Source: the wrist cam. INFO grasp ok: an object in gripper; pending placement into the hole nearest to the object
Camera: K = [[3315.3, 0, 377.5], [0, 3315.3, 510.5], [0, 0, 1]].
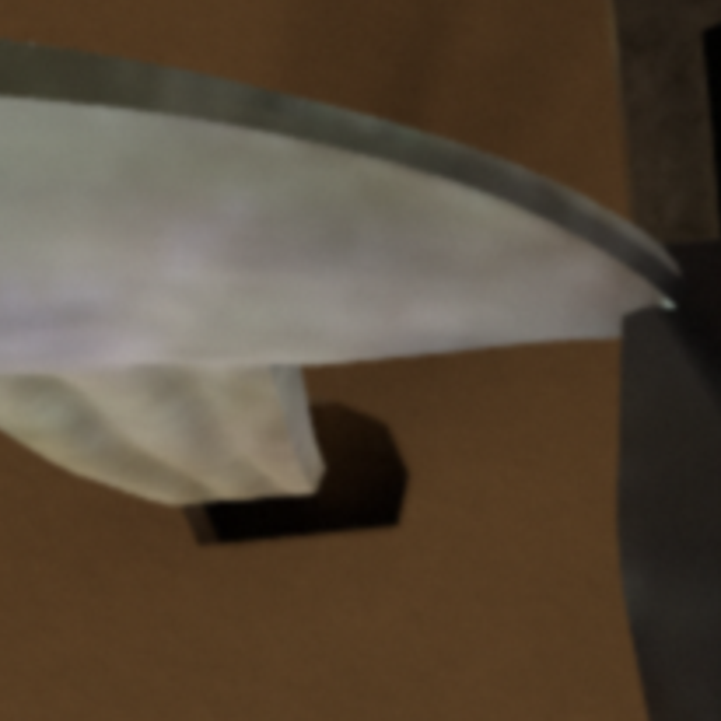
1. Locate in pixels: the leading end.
x=243, y=472
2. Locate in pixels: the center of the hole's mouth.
x=290, y=467
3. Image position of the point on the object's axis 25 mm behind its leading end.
x=212, y=450
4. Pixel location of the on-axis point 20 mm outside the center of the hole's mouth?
x=255, y=461
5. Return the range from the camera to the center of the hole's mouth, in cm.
21.7 cm
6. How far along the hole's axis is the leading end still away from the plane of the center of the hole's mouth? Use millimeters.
Unclear from nearly end-on: probably 4 to 26 mm. A side view would help.
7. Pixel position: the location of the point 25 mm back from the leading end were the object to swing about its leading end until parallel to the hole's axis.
x=188, y=464
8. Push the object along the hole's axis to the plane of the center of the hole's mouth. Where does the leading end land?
x=266, y=475
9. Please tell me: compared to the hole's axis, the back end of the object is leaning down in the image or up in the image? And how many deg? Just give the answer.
2° up
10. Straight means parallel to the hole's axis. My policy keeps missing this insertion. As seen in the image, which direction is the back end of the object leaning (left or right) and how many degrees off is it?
Right, 3 degrees
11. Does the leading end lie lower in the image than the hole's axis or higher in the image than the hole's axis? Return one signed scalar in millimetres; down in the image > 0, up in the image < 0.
0.5
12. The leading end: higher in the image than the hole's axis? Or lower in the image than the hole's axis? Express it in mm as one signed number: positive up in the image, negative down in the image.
-0.5
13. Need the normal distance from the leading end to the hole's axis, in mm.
1.7
